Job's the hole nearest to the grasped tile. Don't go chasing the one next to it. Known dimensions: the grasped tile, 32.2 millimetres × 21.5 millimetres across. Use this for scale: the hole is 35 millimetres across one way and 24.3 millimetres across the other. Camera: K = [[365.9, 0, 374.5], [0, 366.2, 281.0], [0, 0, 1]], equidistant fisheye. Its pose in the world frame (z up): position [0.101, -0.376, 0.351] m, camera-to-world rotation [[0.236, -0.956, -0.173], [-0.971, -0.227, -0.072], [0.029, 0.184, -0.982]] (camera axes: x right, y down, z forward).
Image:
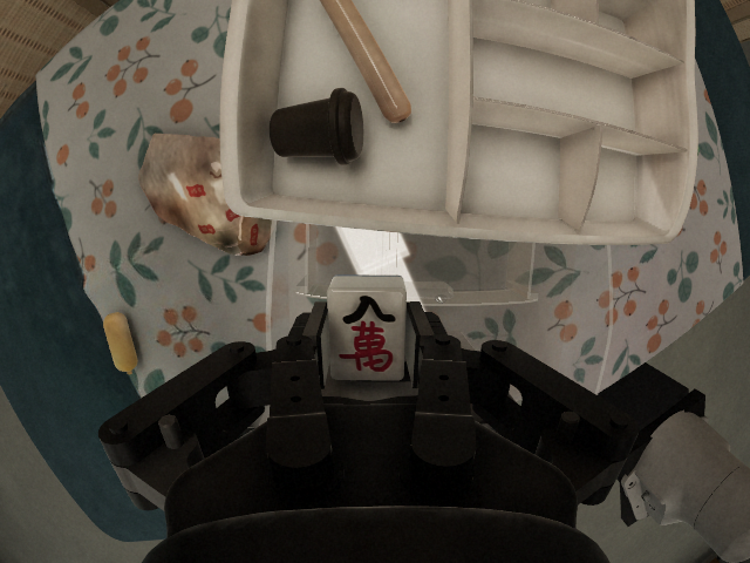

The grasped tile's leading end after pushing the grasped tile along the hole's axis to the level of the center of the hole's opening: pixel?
[367, 374]
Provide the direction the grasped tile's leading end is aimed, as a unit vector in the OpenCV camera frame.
[0.00, 0.96, 0.28]
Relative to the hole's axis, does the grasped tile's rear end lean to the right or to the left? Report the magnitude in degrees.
1° left
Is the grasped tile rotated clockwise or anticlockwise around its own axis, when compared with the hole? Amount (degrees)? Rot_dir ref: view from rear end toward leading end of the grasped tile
2° clockwise
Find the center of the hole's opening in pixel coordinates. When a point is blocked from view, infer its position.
[392, 370]
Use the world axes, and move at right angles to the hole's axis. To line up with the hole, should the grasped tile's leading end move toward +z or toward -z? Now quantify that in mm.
4.7 mm -z
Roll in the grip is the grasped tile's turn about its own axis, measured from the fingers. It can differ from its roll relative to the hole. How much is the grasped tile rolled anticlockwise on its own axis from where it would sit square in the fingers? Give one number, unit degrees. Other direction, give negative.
-2
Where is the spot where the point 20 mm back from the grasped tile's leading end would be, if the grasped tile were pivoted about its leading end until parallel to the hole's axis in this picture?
[368, 329]
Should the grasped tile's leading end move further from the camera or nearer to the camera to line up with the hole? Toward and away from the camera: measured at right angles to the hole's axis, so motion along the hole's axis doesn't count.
Further
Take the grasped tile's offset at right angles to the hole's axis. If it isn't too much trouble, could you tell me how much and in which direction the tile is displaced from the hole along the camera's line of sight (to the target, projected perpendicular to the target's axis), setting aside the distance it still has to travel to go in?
5.4 mm toward the camera
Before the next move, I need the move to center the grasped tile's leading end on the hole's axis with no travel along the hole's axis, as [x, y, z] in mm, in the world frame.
[2.5, -11.4, -4.7]
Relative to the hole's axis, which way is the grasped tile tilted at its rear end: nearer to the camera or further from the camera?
Nearer
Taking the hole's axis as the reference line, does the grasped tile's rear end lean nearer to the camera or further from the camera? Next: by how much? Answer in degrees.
5° nearer
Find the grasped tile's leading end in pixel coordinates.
[367, 369]
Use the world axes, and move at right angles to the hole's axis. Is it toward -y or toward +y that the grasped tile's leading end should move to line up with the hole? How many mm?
11.4 mm -y
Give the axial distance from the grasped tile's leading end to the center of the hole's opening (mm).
2.6
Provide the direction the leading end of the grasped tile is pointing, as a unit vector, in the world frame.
[-0.97, -0.24, -0.09]
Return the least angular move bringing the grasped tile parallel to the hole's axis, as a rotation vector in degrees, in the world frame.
[-1, 5, -1]
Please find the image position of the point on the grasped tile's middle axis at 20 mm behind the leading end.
[367, 330]
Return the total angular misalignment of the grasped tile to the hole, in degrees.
6
